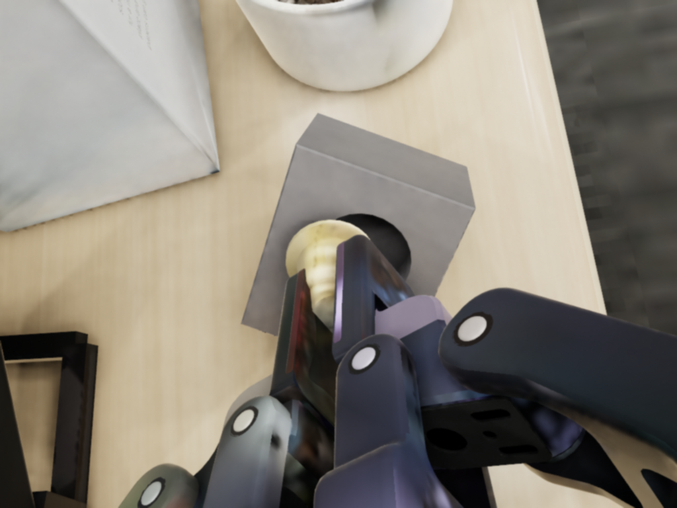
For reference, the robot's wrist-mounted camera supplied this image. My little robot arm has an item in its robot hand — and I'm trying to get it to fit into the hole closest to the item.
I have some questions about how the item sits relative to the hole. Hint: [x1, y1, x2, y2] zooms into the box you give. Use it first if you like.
[200, 110, 470, 380]
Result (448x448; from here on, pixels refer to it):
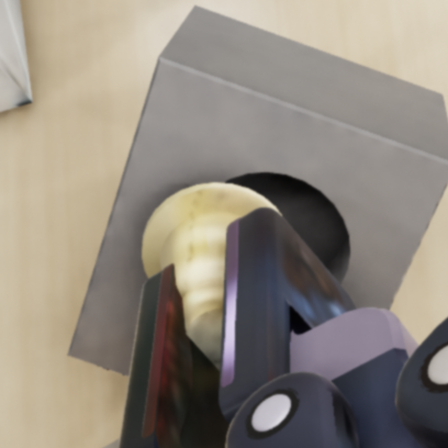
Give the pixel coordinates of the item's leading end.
(217, 248)
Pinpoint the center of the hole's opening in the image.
(267, 249)
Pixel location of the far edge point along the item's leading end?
(201, 309)
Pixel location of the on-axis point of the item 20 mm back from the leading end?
(216, 333)
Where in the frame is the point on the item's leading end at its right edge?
(290, 262)
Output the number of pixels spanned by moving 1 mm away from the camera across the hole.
6.3
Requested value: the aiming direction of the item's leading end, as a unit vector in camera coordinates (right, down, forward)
[-0.01, -0.51, 0.86]
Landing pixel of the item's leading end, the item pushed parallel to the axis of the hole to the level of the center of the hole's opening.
(220, 239)
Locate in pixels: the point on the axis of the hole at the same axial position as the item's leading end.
(265, 259)
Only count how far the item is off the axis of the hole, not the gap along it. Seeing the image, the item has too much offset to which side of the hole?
The left
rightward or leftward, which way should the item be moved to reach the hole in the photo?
rightward
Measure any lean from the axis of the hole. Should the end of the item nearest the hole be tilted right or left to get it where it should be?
right
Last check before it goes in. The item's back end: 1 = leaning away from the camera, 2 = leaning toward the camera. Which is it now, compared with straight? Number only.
1
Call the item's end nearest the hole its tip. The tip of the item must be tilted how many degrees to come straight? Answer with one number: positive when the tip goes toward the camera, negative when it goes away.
-4°
